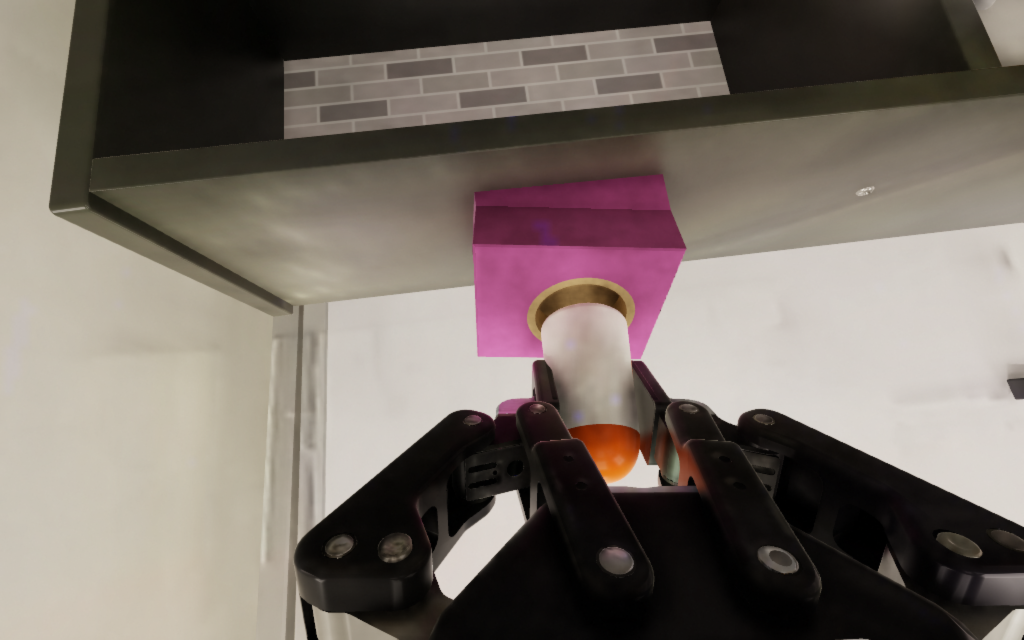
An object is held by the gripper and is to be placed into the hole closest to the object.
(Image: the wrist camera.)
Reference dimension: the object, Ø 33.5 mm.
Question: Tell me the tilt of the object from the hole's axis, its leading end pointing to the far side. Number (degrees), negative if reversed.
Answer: -8
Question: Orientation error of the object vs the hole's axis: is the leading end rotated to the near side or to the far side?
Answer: near side
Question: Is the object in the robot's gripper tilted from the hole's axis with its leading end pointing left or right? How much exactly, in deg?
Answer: right, 2°
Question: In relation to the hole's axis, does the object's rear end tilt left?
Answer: yes
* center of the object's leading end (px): (582, 324)
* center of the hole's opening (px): (580, 316)
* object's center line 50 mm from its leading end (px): (597, 449)
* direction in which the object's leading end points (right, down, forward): [-0.01, -0.83, 0.55]
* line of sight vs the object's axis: 57°
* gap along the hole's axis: 3.8 mm
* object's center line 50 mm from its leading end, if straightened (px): (600, 441)
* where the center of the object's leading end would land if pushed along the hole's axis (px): (581, 317)
